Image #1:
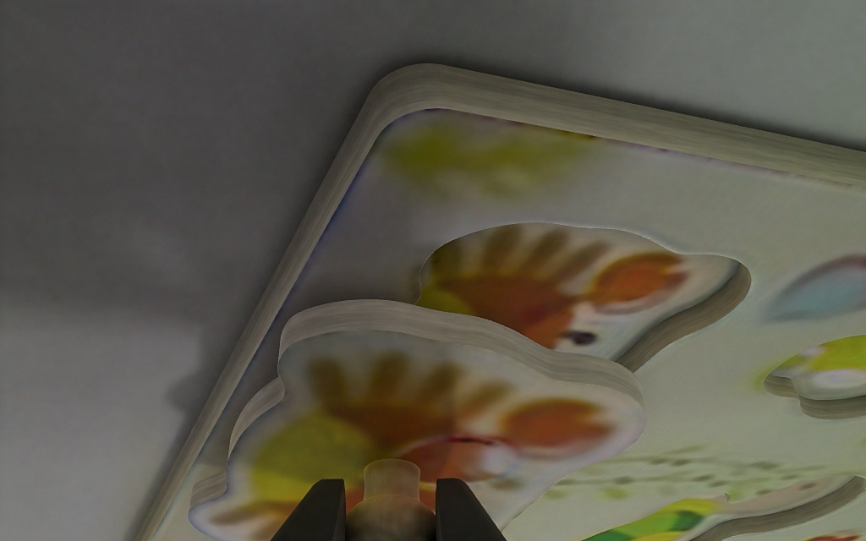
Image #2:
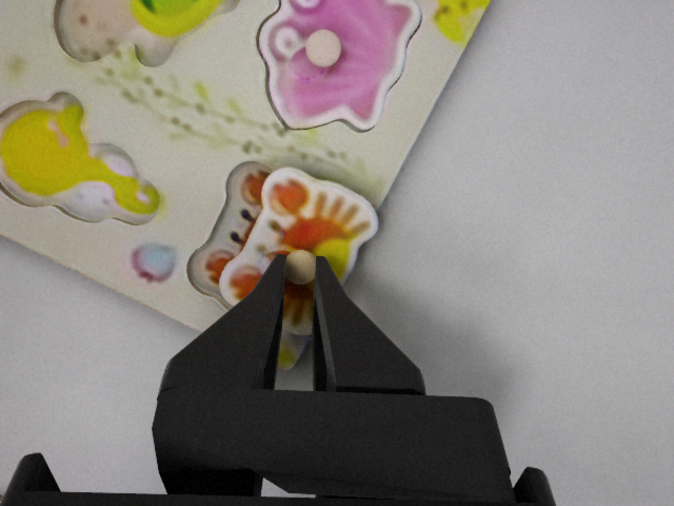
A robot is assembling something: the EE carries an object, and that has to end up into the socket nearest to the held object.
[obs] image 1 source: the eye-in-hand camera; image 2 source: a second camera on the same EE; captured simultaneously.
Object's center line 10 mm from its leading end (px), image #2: (297, 260)

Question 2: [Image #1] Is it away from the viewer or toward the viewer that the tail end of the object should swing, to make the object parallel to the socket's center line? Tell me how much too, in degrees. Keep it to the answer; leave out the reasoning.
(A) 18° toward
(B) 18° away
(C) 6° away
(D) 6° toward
C
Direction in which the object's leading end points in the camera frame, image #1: [-0.01, -0.78, 0.62]
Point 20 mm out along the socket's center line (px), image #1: (547, 511)
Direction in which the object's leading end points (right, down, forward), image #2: [-0.07, -0.29, 0.95]
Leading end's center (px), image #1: (403, 450)
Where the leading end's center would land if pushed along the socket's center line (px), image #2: (300, 247)
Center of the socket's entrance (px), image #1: (515, 365)
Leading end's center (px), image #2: (297, 252)
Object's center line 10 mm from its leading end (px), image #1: (401, 526)
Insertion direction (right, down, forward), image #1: [-0.14, -0.83, 0.54]
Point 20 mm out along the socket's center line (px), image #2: (247, 255)

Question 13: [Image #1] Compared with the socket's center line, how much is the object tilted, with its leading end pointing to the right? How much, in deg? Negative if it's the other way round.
7

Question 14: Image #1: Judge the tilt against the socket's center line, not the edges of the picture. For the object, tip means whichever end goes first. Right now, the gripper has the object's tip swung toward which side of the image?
Right
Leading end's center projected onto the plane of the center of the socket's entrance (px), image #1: (393, 381)
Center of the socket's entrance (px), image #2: (259, 245)
